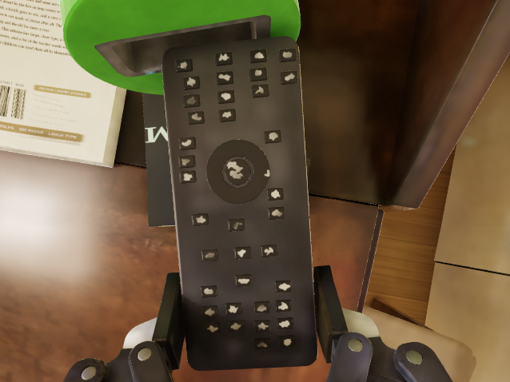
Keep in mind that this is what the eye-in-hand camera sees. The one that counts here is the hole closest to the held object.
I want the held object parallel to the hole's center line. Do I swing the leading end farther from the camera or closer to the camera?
Farther

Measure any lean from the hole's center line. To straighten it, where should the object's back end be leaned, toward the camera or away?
It should be leaned toward the camera.

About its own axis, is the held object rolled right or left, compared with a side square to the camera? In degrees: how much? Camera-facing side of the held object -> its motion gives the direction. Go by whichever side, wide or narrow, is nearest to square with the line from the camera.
Left, 3.6 degrees

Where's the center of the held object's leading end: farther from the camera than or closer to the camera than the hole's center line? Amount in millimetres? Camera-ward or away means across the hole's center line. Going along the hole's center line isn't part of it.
Farther, 1.5 mm

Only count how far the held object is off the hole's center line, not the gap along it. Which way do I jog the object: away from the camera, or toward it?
toward

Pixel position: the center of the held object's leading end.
(230, 52)

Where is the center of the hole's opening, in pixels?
(188, 49)

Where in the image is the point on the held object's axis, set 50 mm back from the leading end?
(239, 165)

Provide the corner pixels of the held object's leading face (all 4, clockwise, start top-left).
(163, 46), (293, 33), (289, 56), (177, 67)

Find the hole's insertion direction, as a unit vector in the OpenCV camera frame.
[-0.14, -0.99, 0.02]

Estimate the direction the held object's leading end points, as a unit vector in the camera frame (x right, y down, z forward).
[-0.07, -1.00, -0.06]

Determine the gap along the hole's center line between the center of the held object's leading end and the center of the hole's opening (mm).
2.4 mm

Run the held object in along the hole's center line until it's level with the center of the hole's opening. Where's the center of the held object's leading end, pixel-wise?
(229, 46)
